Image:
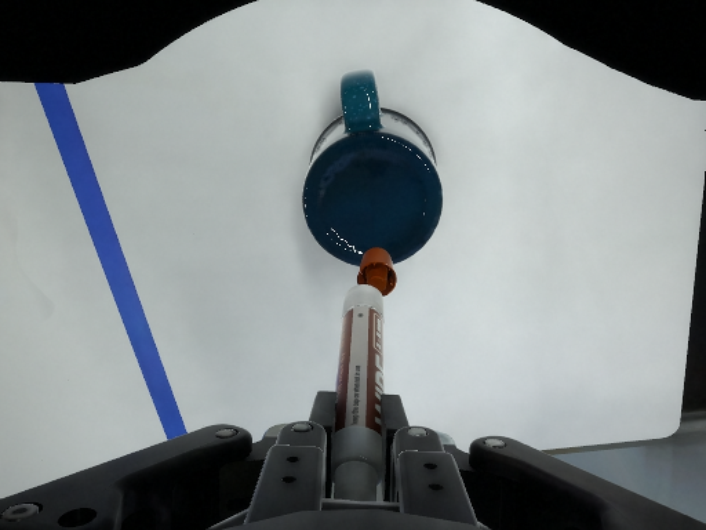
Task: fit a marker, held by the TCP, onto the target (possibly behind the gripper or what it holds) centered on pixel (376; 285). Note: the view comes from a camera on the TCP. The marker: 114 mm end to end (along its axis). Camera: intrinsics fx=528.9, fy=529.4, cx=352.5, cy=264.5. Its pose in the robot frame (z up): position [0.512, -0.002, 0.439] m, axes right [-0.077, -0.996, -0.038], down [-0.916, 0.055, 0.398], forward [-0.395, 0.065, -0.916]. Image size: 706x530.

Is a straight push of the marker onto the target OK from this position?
No. Tilt the marker's tail end 6° nearer to the camera, pivoting on its leading end. Move the marker 5.8 mm to the right and 3.0 mm nearer to the camera. Then slide it straight on.
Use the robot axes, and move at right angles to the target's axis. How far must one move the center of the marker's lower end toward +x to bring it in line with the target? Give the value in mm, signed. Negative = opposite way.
+2.5
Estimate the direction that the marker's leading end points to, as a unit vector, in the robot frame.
[0.11, -0.01, -0.99]
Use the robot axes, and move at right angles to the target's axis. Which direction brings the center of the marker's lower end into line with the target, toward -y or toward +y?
-y
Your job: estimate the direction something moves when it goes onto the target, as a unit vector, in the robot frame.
[0.00, 0.00, -1.00]
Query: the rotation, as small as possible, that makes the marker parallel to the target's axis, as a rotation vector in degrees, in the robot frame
[1, 6, 0]
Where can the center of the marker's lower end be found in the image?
x=363, y=301
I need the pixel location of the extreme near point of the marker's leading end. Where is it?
x=363, y=284
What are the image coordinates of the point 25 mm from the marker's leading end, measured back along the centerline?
x=362, y=335
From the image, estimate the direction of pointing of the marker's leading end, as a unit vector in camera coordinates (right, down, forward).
[0.04, -0.49, 0.87]
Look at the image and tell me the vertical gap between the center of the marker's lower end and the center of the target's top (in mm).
10.3 mm
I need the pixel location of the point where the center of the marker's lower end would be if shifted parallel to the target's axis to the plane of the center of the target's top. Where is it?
x=364, y=290
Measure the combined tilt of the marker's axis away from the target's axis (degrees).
6°
